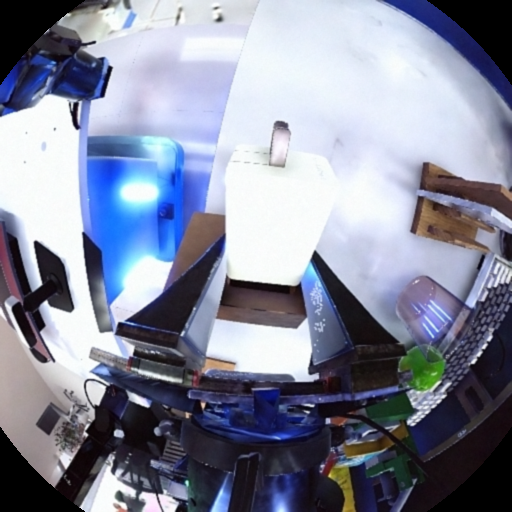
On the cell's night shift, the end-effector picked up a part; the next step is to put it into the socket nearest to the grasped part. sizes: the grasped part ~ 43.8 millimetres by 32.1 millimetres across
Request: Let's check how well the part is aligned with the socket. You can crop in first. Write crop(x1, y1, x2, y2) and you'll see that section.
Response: crop(130, 70, 380, 320)
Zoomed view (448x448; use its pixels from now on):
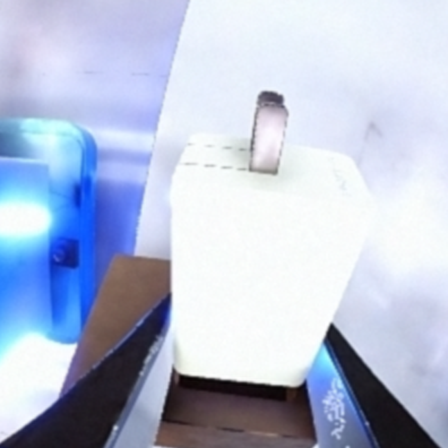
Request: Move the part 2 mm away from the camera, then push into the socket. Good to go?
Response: Not yet. Swing the part's tail end 4.5° towards the camera, pivoting on its leading end. Then make that move, and slide it straight in.
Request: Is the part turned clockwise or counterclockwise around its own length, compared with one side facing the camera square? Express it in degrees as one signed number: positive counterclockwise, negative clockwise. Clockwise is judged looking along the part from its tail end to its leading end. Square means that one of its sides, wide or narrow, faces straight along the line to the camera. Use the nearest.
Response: 6.2
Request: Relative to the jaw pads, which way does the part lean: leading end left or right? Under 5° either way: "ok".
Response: ok
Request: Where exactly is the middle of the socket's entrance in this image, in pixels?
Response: (238, 356)
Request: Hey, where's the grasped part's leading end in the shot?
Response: (241, 343)
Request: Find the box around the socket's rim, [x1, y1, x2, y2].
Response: [172, 314, 296, 402]
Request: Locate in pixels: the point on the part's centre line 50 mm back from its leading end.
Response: (265, 218)
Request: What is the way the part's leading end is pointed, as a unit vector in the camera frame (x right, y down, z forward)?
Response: [-0.09, 0.65, 0.75]
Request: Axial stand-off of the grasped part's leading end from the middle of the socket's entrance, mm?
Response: 12 mm
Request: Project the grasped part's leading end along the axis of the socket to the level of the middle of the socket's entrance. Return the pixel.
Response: (237, 360)
